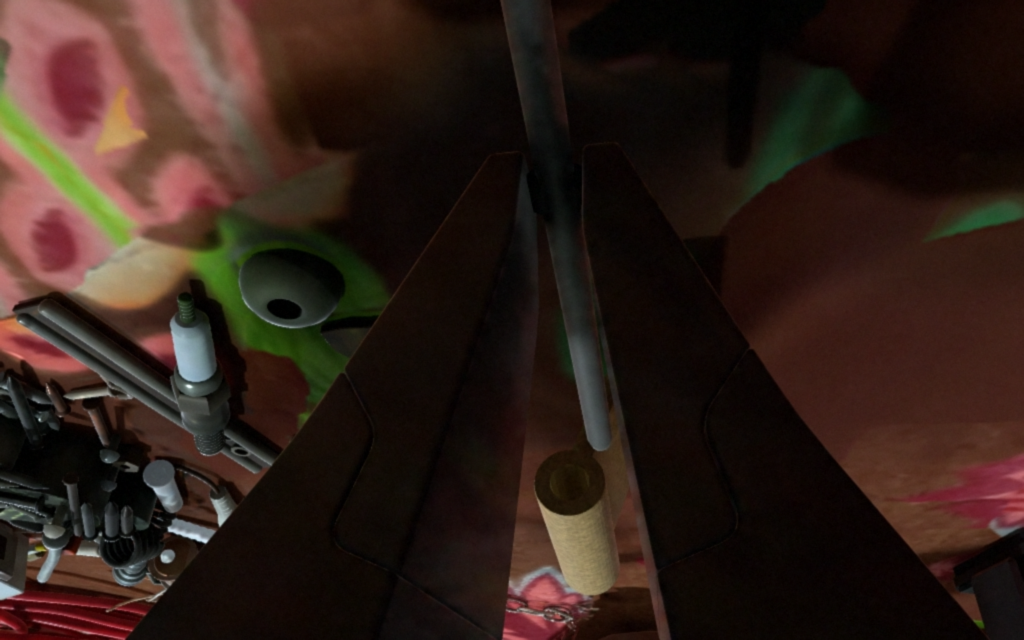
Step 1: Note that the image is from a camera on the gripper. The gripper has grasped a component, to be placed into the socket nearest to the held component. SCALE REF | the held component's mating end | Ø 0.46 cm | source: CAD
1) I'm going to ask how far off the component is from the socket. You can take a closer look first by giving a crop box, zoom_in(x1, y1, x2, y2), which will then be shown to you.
zoom_in(480, 320, 720, 560)
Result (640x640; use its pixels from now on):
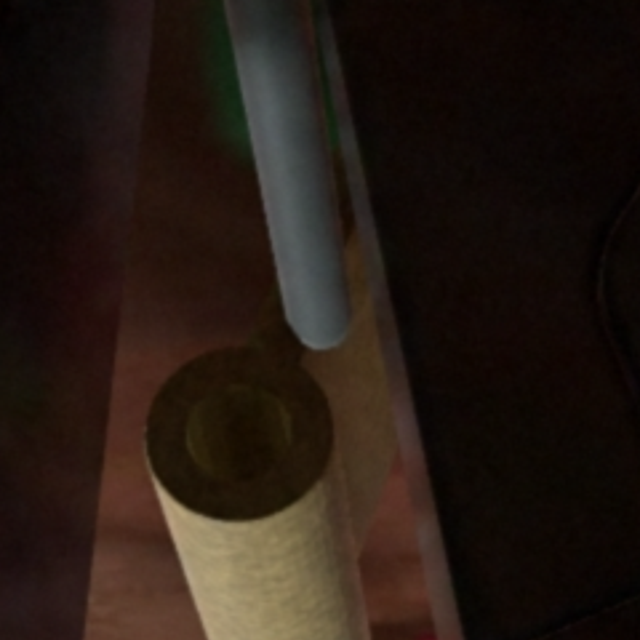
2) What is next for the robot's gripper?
Move the component 7.6 mm to the left and 3.9 mm away from the viewer. Then push it straight in.
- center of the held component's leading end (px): [323, 336]
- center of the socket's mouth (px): [238, 431]
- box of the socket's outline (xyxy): [185, 384, 291, 481]
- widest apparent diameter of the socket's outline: 106 px
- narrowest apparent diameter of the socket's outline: 97 px
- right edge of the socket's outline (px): [291, 421]
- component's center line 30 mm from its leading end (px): [284, 104]
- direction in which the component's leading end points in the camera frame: [0.17, 0.57, 0.80]
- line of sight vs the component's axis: 26.4°
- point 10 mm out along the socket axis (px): [224, 376]
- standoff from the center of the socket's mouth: 21.0 mm
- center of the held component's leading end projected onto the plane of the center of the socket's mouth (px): [343, 459]
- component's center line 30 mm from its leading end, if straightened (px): [286, 101]
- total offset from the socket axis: 8.5 mm
